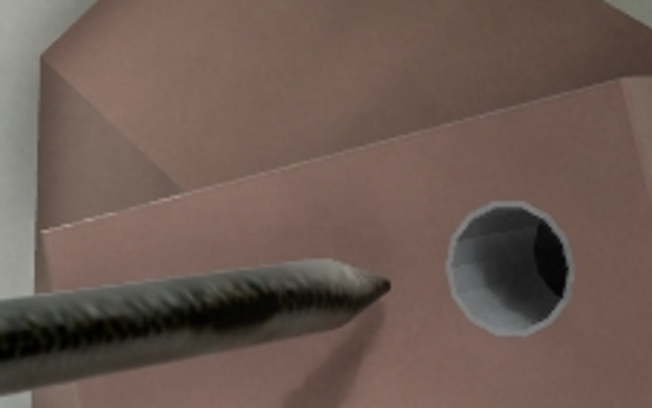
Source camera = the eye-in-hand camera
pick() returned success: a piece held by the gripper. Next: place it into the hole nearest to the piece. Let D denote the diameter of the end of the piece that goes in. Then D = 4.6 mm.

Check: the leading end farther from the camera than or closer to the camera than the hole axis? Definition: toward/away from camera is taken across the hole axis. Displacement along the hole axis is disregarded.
Farther
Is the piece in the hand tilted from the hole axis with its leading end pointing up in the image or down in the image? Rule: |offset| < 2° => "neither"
neither
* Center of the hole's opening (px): x=509, y=268
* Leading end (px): x=384, y=285
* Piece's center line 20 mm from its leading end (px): x=231, y=310
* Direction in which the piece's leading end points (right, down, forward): [0.48, 0.03, 0.88]
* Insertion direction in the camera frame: [0.48, 0.01, 0.88]
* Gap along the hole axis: 0.20 cm
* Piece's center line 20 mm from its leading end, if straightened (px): x=232, y=318
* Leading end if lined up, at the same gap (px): x=497, y=271
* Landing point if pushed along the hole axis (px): x=397, y=282
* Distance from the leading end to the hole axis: 0.81 cm
